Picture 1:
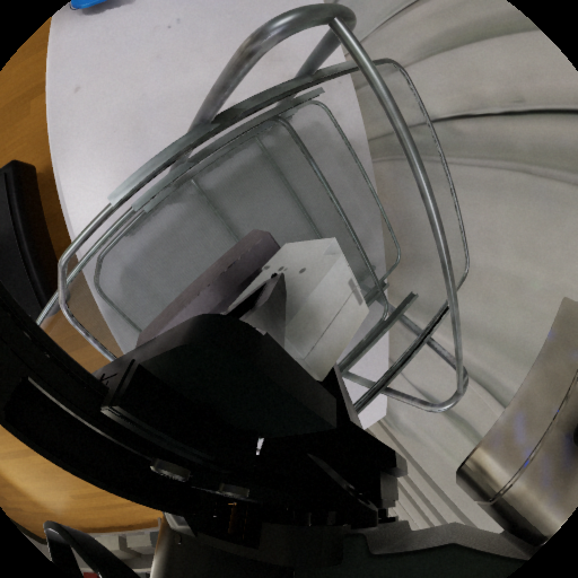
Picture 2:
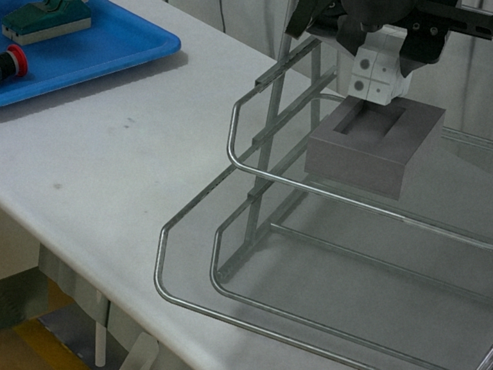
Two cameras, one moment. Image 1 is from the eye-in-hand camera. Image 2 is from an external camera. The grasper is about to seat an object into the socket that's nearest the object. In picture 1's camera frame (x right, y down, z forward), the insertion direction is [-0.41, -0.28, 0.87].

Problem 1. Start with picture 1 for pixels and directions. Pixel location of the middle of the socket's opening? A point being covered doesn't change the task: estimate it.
[231, 332]

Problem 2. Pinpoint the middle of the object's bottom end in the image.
[262, 307]

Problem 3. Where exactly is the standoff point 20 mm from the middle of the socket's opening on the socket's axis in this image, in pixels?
[239, 348]

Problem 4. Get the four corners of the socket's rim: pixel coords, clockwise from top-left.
[165, 353], [259, 267], [294, 310], [209, 386]

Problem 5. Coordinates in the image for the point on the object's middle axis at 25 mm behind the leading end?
[288, 316]

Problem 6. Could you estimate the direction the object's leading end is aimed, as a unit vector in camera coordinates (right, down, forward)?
[-0.57, -0.12, 0.81]

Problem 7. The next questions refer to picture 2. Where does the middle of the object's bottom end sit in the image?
[377, 94]

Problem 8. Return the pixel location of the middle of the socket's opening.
[370, 119]

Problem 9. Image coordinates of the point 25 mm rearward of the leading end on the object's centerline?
[384, 64]

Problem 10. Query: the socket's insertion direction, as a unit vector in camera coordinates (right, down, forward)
[-0.09, 0.85, 0.52]

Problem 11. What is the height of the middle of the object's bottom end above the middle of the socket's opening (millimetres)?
10.8 mm

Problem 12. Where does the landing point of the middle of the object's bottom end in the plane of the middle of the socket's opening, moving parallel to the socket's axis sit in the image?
[375, 106]

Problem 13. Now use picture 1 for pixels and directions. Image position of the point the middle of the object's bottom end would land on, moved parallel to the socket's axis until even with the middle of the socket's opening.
[257, 300]

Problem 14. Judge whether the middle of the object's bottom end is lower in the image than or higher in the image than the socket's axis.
higher

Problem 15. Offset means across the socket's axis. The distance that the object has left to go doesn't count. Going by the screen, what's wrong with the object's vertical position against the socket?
It's high

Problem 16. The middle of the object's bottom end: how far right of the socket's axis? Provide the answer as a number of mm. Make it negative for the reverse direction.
17.1

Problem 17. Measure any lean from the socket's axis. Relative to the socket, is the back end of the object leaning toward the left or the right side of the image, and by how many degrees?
Toward the right side, 11 degrees

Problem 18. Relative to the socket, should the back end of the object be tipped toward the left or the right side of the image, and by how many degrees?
Toward the left side, 11 degrees

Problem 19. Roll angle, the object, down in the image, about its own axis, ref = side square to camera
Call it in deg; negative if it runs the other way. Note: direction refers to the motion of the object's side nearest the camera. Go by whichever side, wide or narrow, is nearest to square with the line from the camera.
-24

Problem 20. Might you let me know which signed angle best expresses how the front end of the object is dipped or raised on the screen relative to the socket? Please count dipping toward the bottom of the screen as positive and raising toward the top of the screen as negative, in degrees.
+8°

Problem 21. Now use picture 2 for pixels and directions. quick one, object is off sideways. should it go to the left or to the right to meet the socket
to the left
